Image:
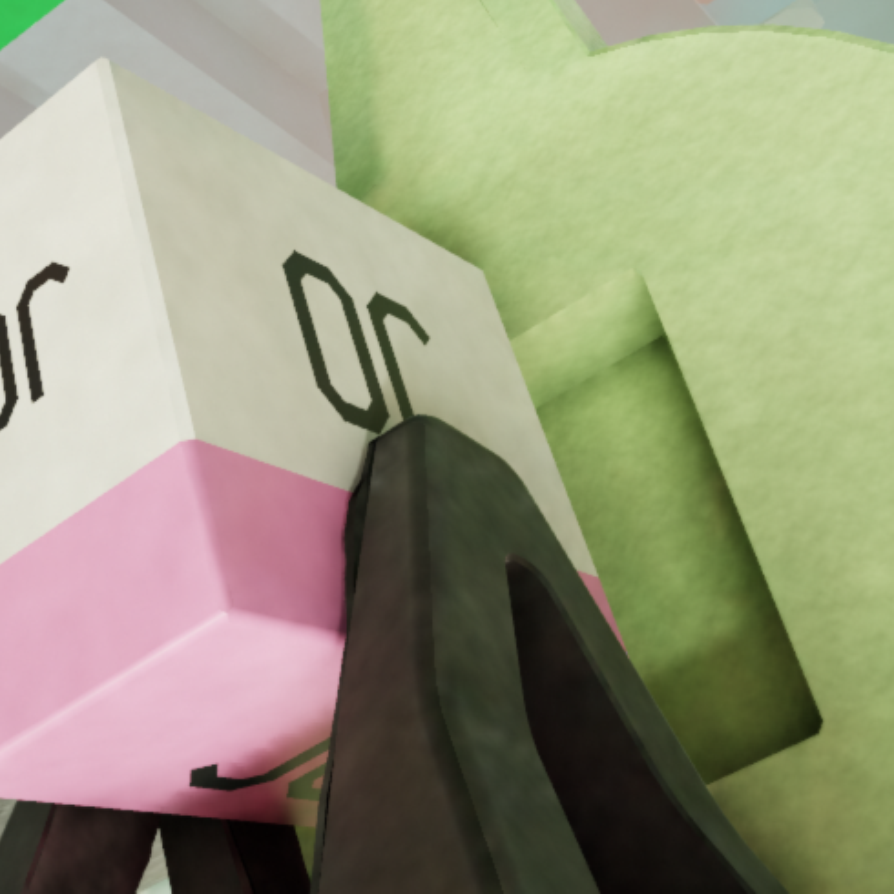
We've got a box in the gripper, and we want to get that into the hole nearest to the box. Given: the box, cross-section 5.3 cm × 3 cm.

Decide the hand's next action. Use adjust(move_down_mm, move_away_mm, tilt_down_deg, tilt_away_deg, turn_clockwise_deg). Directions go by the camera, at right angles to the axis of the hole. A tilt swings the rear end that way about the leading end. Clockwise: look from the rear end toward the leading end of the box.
adjust(-6.6, -13.6, -5, 2, 1)

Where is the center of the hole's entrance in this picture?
(593, 541)

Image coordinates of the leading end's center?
(449, 536)

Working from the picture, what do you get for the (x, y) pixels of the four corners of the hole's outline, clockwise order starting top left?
(416, 396), (638, 264), (826, 730), (542, 860)

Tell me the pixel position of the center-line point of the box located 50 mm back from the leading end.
(113, 423)

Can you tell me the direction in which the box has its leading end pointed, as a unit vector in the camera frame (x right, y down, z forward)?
[0.59, 0.35, 0.73]

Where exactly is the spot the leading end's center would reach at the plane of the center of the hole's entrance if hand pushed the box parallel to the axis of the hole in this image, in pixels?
(472, 547)
